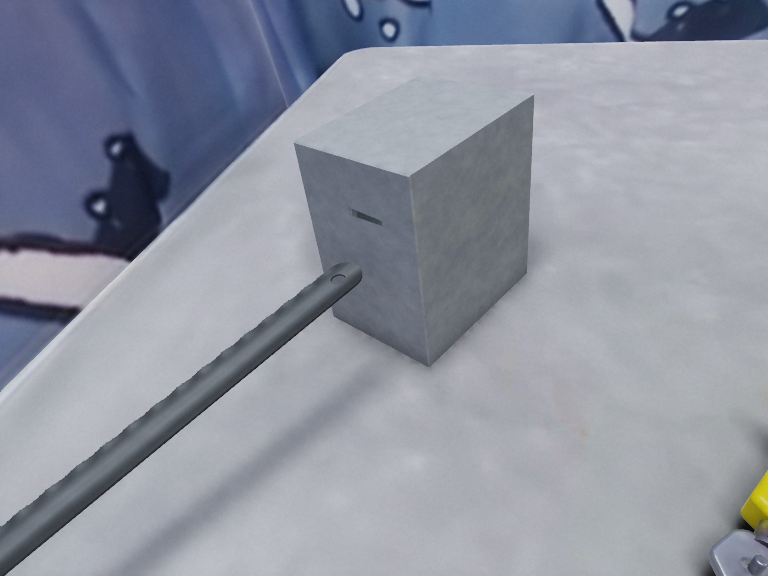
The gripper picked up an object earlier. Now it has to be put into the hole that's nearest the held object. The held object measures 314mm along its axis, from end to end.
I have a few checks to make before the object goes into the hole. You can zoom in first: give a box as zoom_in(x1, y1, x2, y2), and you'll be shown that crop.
zoom_in(260, 160, 470, 370)
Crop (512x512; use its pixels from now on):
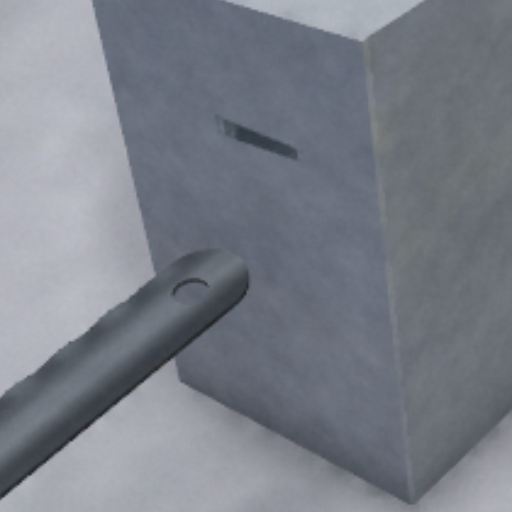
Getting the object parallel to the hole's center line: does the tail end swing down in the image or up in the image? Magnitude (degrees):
Up, 3°
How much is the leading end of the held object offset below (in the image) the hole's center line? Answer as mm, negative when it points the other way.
+8.9
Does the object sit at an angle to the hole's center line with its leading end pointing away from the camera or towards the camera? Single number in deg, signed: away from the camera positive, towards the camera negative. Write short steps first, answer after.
If it were straight, the object would be seen about 58° from end-on
It's seen about 66° from end-on
Its tail end leans 66 - 58 = 8° away from the camera, so its leading end points towards the camera
=> -8
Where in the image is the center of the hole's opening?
(260, 142)
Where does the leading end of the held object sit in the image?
(236, 256)
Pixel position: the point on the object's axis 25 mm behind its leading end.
(59, 398)
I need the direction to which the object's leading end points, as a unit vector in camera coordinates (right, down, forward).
[0.69, -0.59, 0.42]
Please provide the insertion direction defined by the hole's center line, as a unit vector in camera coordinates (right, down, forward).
[0.66, -0.52, 0.54]
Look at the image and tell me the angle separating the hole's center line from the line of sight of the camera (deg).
55°
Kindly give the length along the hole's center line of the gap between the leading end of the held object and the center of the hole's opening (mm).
13.8 mm
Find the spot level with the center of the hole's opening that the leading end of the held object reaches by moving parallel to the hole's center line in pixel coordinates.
(319, 195)
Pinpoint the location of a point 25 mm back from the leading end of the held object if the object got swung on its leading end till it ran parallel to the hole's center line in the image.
(62, 384)
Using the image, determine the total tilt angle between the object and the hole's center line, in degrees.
8°
